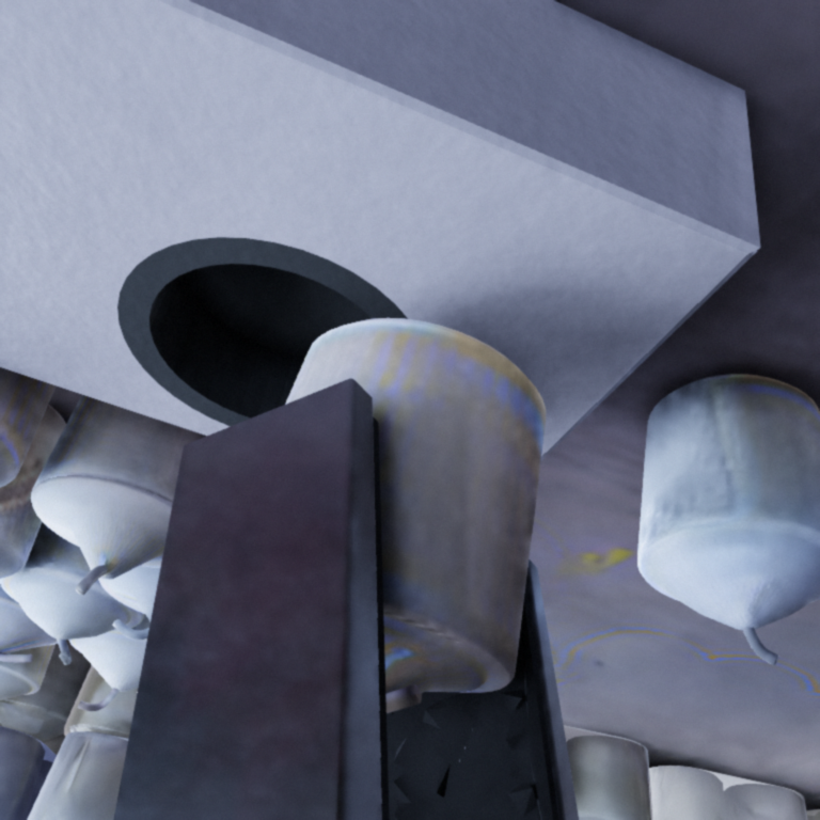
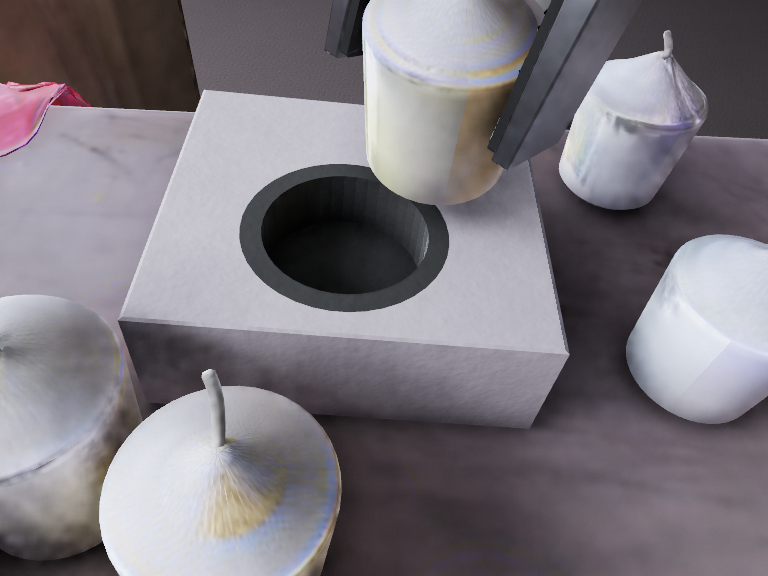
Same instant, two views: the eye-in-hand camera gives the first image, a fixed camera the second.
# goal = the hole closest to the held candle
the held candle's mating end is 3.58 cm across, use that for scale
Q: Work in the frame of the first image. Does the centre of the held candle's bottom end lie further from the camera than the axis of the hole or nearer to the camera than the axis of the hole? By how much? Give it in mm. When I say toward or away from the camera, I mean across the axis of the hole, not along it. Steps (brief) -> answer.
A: The first image: leading end at (427, 382), hole at (273, 354)
The second image: leading end at (434, 156), hole at (345, 230)
Let g be the gap along the axis, d the offset away from the first image's camera, and s the offset to the right in the first image
s ≈ 23.1 mm
In the first image it looks -2.9 mm out along the axis: 0.8 g + 0.59 d - 0.06 s = -2.9
In the second image it looks 19.8 mm out along the axis: 0.72 g - 0.69 d + 0.1 s = 19.8
Solving: g = 9.5 mm, d = -15.4 mm
=> Nearer, 15.4 mm

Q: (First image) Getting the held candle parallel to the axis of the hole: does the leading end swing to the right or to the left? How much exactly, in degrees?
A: Left, 4°

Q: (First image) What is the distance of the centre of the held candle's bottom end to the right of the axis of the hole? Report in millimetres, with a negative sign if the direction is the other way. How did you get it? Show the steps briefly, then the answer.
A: Leading end at (427, 382), hole at (273, 354)
Gap along the axis ≈ 9.5 mm
Pushed straight in, it lands at (437, 331)
Its miss has a component of 152.2 px to the right
Scale that way ≈ 6.58 px/mm
Offset = 152.2 / 6.58 = 23.1 mm
=> +23.1

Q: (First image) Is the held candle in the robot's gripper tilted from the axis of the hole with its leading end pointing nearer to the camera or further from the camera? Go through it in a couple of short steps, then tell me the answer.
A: Leading end at (427, 382)
20 mm back along its center line: (389, 511)
If it were straight, that would be at (404, 505)
The difference has a component of 11.1 px further from the camera
At about 3.85 px/mm, that's 11.1 / 3.85 = 2.9 mm
Its back end leans asin(2.9 / 20) = 8° that way, so its leading end points nearer to the camera
=> Nearer
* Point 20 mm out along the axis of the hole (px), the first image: (240, 460)
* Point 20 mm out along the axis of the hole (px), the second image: (350, 163)
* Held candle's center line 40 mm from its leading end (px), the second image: (456, 13)
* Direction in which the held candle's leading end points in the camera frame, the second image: [-0.04, 0.53, 0.85]
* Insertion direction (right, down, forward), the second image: [-0.09, 0.65, 0.75]
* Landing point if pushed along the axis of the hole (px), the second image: (429, 186)
